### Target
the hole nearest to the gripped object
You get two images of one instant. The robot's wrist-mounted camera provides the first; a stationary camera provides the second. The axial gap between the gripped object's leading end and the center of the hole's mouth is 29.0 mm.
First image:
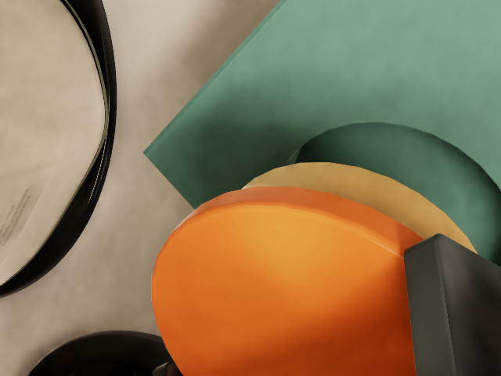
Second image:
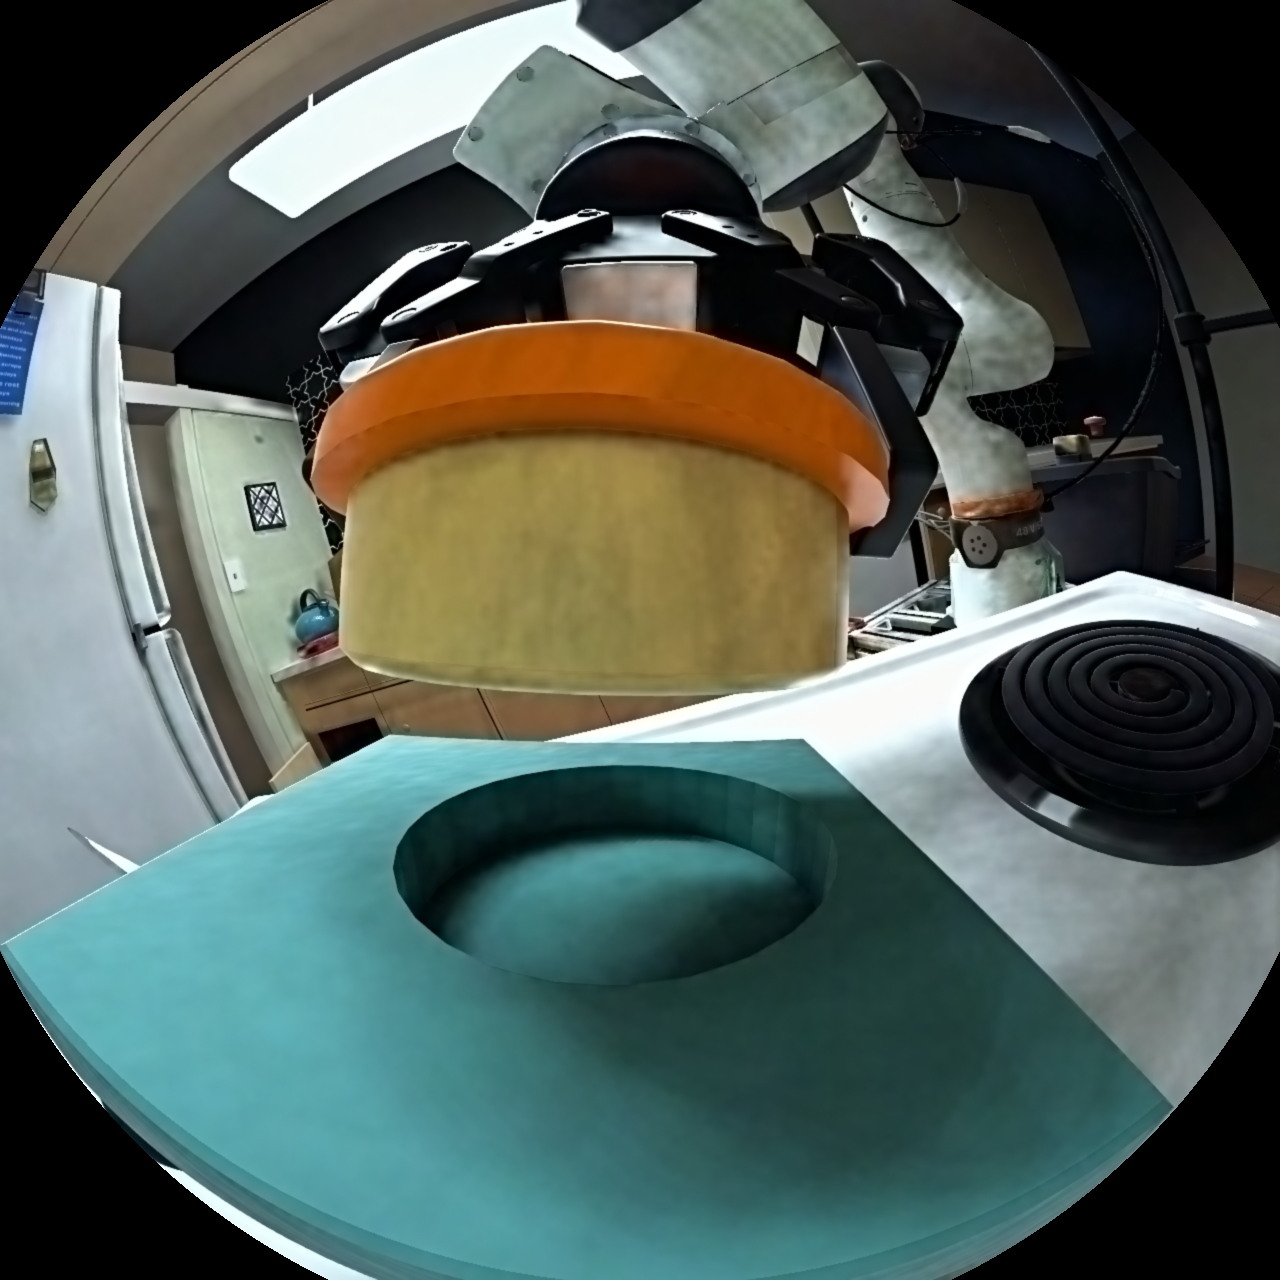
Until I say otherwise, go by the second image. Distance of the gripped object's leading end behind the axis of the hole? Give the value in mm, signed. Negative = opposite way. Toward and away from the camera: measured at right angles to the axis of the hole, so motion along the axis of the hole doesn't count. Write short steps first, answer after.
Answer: The second image: leading end at (592, 661), hole at (614, 834)
The first image: leading end at (345, 281), hole at (383, 238)
Let g be the gap along the axis, d the offset away from the second image's camera, and s the offset to the right in the second image
s ≈ -2.5 mm
In the second image it looks 23.8 mm out along the axis: 0.89 g + 0.45 d + 0.01 s = 23.8
In the first image it looks -3.4 mm across the axis (right is positive): 0.94 d - 0.34 s = -3.4
Solving: g = 29.1 mm, d = -4.5 mm
Answer: -4.5

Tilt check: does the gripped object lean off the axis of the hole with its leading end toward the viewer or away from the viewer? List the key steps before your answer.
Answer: If it were straight, the gripped object would be seen about 83° from end-on
It's seen about 86° from end-on
Its back end leans 86 - 83 = 3° away from the viewer, so its leading end points toward the viewer
Answer: Toward
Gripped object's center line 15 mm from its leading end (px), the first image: (324, 322)
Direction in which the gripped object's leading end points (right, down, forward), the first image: [0.44, -0.50, 0.75]
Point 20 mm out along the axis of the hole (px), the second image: (611, 716)
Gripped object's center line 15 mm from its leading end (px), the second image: (596, 555)
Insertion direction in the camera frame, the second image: [0.01, 1.00, 0.07]
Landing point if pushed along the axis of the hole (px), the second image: (599, 847)
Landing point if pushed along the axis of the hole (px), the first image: (377, 223)
